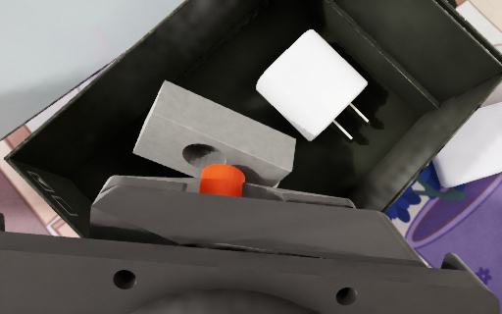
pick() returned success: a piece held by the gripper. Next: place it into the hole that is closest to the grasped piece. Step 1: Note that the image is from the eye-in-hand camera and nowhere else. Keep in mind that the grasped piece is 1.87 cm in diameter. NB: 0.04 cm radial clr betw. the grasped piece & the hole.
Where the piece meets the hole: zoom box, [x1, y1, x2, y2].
[140, 80, 300, 240]
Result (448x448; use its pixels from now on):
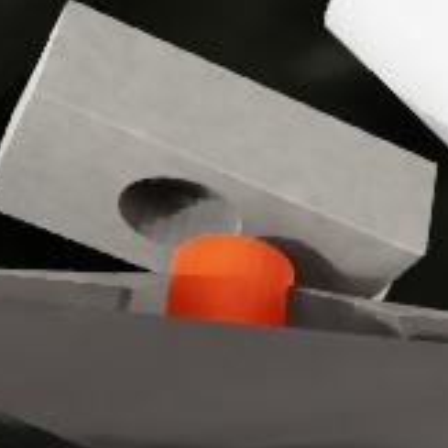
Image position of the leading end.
(232, 269)
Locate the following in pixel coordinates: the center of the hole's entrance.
(179, 215)
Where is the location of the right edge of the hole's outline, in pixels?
(242, 231)
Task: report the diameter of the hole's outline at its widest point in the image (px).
126
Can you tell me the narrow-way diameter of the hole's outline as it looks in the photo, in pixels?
70
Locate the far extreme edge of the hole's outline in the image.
(172, 248)
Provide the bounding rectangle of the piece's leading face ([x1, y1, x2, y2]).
[172, 234, 293, 301]
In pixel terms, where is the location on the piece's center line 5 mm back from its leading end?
(228, 297)
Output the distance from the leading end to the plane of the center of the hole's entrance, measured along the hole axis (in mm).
5.7
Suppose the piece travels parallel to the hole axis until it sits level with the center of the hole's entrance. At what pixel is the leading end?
(240, 238)
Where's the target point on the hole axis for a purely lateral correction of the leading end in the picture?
(171, 246)
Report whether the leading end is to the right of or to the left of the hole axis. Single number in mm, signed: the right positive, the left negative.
+9.8
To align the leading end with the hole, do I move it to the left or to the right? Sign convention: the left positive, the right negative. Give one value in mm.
+9.8
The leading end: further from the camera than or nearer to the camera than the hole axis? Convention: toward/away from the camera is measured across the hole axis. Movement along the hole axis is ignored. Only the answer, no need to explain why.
further
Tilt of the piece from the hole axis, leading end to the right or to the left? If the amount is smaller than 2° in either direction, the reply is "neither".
left
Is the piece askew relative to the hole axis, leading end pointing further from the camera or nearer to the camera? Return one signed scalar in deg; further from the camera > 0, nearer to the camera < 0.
+1
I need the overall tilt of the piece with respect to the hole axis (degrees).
3
